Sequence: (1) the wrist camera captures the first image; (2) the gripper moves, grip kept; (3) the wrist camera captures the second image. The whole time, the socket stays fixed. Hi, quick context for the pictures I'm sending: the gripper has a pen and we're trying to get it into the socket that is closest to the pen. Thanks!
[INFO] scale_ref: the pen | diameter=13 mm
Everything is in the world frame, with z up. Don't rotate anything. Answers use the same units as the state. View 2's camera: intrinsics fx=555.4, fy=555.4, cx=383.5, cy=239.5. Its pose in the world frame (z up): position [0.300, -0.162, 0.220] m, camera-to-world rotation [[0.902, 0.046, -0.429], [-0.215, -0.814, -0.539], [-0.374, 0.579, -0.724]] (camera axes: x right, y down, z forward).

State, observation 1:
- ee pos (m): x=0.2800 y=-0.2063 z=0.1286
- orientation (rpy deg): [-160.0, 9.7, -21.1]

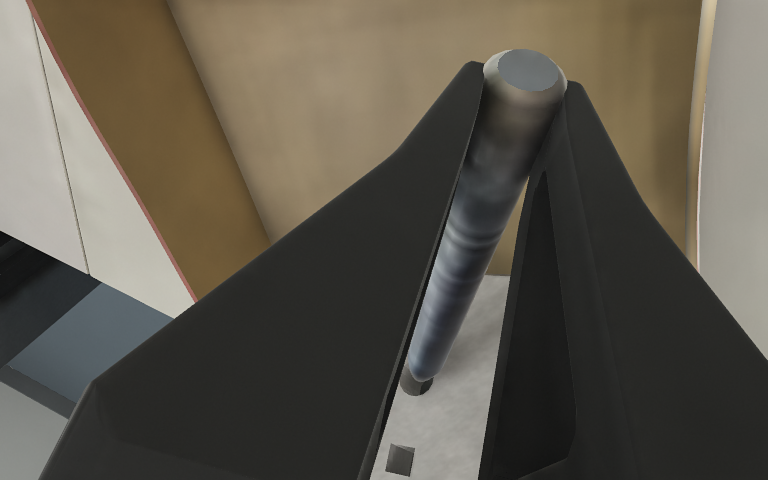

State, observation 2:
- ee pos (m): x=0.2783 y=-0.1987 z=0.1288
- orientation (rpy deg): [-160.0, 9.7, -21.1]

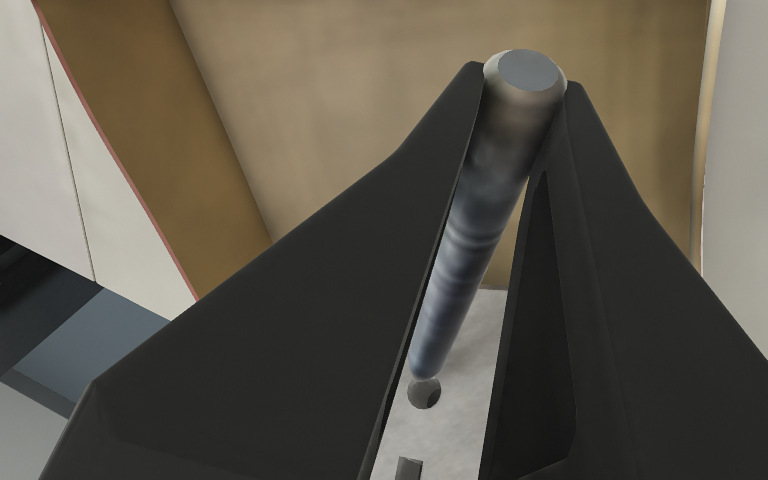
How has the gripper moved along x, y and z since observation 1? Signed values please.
x=-0.0017 y=0.0076 z=0.0002
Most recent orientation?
[-160.0, 9.7, -21.1]
